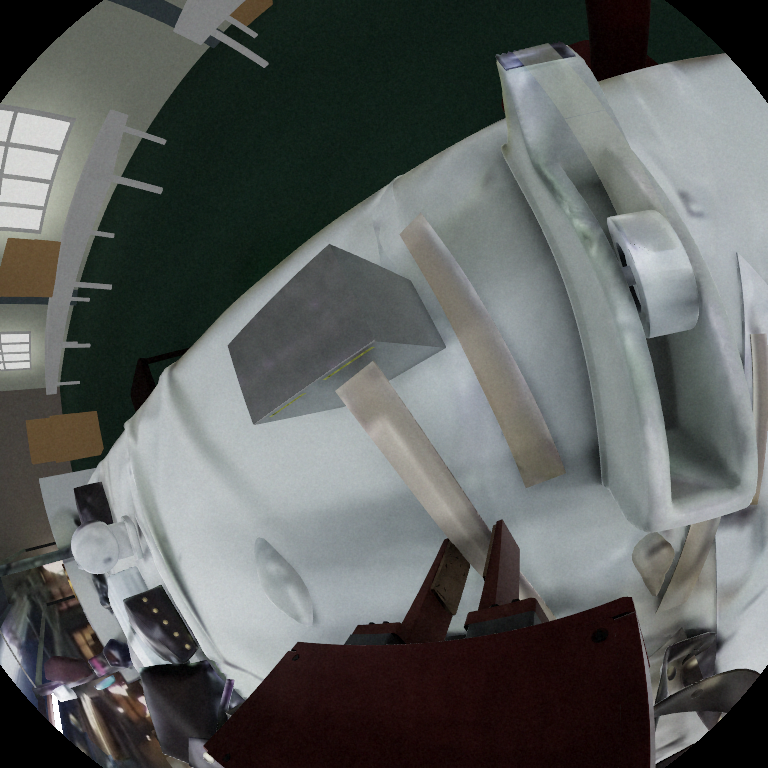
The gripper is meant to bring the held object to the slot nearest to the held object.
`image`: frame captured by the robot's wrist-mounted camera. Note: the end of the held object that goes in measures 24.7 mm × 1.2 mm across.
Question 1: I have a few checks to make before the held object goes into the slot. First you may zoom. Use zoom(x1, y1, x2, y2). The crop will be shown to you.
zoom(230, 290, 500, 560)
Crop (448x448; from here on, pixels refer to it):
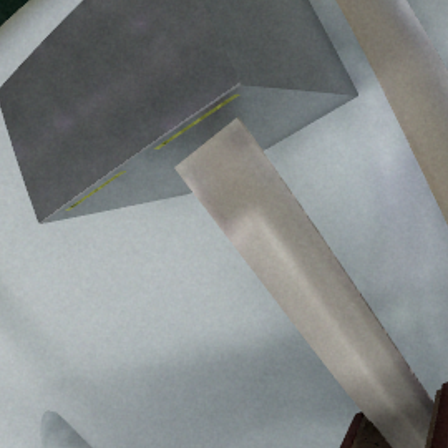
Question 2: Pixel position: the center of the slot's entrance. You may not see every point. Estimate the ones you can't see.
[194, 123]
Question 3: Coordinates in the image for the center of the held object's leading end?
[203, 141]
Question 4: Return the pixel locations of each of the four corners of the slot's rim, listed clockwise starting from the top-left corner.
[160, 144], [227, 99], [231, 99], [164, 144]
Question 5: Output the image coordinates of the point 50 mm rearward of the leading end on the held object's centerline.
[310, 284]
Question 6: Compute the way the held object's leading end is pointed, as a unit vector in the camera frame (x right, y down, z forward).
[-0.59, -0.80, -0.10]
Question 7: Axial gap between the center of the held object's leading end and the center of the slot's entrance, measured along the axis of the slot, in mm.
6 mm
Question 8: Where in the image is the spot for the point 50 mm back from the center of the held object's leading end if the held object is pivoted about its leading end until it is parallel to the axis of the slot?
[281, 313]
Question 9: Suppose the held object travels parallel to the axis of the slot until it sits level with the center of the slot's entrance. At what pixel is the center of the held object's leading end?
[195, 122]
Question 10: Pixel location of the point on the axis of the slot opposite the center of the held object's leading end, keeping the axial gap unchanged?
[202, 141]
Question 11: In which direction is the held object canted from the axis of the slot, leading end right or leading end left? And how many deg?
Left, 13 degrees
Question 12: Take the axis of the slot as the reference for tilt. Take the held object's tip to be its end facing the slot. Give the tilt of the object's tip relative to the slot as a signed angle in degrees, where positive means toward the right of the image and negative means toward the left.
-13°
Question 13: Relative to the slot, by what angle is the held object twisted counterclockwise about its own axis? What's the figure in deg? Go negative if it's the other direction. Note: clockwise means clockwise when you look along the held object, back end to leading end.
-2
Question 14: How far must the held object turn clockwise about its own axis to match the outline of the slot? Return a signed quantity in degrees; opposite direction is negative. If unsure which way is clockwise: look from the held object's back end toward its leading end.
-2
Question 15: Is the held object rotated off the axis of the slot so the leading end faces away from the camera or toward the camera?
Toward
